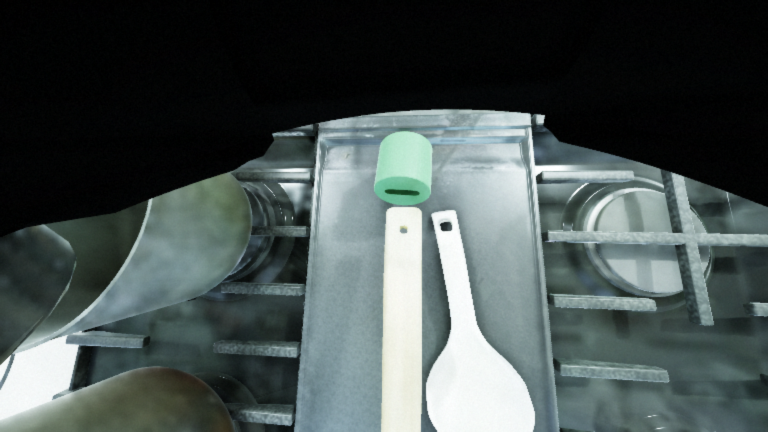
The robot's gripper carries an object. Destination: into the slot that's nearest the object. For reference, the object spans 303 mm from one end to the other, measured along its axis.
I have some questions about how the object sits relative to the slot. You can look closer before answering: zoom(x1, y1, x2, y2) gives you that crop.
zoom(280, 150, 510, 380)
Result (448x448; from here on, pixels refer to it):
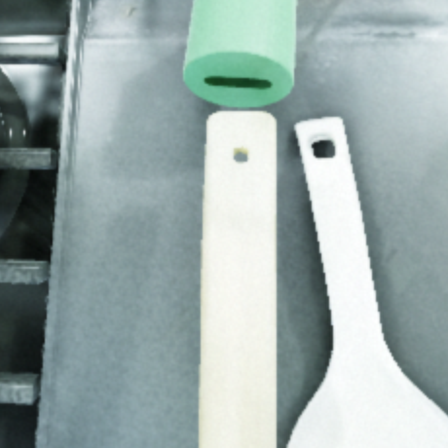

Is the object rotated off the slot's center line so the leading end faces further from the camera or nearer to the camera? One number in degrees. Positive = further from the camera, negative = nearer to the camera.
-1

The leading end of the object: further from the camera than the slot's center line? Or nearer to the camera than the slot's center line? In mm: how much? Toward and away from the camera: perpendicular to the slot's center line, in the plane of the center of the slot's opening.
6.4 mm nearer

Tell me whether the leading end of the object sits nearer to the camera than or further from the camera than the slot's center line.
Nearer

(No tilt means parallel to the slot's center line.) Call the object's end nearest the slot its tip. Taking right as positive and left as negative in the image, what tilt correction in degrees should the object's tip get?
4°

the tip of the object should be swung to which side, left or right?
right
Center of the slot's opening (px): (237, 82)
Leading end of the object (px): (241, 114)
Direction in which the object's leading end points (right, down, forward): [0.04, -0.92, 0.40]
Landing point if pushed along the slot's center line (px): (244, 75)
